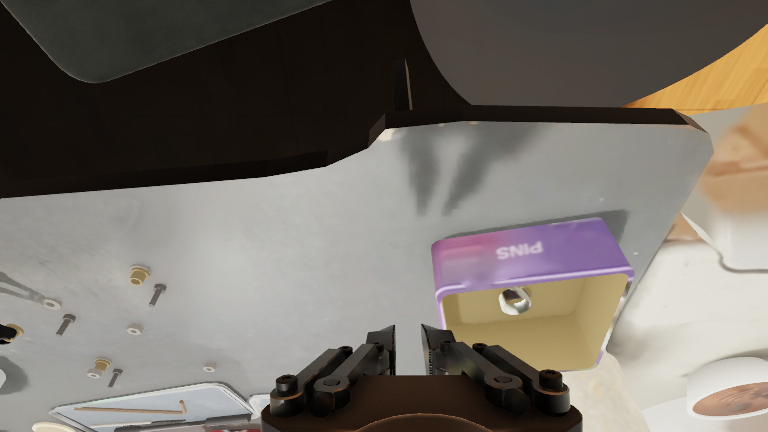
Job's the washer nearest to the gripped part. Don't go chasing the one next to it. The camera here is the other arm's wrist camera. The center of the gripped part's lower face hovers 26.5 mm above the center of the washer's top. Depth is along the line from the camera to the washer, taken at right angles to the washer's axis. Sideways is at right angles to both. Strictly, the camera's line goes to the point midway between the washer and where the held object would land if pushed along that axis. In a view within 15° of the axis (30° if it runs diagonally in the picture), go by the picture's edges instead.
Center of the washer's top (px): (50, 304)
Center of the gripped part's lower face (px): (15, 329)
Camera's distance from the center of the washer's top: 46.6 cm
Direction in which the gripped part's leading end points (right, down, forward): [0.09, -0.60, 0.80]
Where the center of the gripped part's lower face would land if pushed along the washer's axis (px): (35, 302)
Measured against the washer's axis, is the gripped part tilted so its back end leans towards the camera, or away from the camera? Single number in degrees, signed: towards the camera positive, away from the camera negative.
0.5
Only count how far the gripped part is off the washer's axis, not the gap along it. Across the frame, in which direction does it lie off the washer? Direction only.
left
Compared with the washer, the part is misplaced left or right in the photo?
Left
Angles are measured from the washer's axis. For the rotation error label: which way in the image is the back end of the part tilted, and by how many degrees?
Left, 7.6°
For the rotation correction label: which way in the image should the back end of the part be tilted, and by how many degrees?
Right, 7.6°
